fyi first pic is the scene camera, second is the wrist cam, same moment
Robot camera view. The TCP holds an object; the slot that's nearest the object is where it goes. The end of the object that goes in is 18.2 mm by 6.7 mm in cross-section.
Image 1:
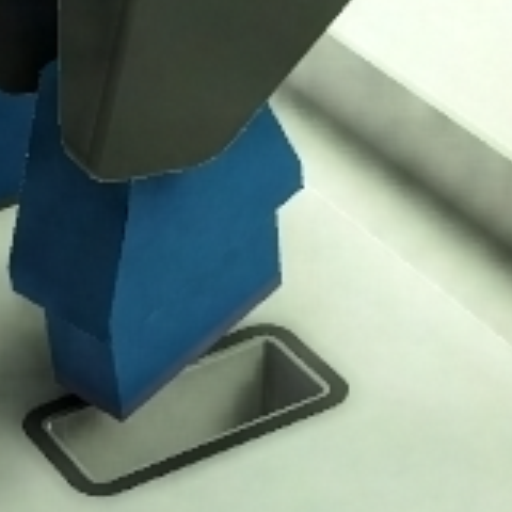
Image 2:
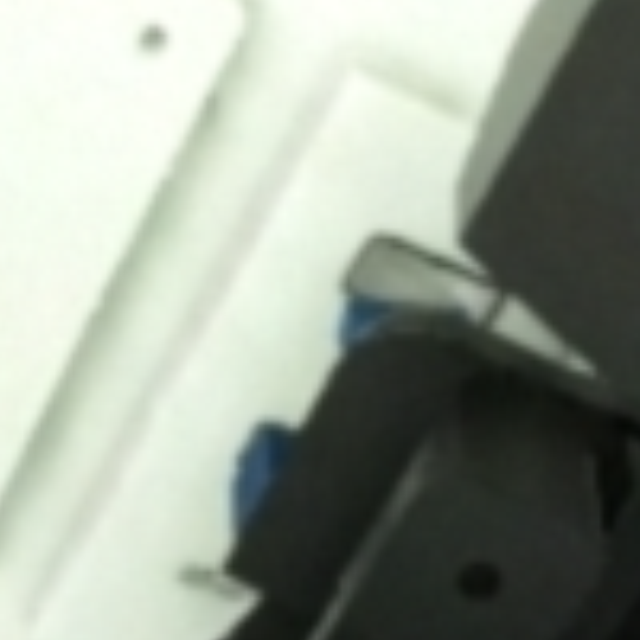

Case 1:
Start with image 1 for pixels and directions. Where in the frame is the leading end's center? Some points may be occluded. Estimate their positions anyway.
(170, 332)
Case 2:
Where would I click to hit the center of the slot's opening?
(186, 405)
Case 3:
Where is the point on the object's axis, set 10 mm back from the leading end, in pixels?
(158, 232)
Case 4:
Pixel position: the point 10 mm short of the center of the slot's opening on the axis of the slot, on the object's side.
(186, 296)
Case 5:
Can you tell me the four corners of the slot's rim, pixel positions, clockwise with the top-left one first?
(44, 422), (267, 336), (326, 389), (98, 480)
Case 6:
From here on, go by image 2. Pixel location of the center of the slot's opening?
(425, 290)
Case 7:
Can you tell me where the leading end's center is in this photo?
(401, 322)
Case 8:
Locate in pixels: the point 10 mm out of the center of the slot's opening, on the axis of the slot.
(434, 327)
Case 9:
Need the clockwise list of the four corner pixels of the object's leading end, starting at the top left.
(345, 298), (466, 306), (455, 345), (336, 338)
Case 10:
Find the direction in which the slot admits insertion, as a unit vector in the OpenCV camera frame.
[-0.14, -0.38, 0.92]
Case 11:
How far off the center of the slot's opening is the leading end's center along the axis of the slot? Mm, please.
3 mm
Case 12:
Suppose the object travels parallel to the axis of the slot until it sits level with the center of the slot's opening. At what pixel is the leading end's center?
(399, 311)
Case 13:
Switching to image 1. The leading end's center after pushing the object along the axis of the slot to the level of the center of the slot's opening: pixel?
(170, 364)
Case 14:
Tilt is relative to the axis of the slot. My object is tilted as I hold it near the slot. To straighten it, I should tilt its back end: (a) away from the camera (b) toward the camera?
a
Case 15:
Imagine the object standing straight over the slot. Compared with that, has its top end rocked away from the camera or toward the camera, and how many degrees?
Toward the camera, 7 degrees.
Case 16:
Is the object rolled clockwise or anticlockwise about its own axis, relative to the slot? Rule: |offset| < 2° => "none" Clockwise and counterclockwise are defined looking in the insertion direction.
anticlockwise
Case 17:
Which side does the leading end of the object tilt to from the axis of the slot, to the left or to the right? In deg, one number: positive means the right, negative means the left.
5
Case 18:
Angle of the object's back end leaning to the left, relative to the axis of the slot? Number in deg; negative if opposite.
5
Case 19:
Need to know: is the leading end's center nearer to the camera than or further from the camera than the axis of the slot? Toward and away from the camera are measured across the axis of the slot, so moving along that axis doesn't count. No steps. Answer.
further
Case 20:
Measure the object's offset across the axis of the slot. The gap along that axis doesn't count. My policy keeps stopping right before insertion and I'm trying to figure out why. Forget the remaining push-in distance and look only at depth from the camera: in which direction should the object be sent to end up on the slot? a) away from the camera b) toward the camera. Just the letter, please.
b
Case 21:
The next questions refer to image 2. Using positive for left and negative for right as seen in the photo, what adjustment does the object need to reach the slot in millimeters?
-4 mm
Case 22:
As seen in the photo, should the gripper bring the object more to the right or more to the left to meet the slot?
It should bring it more to the right.
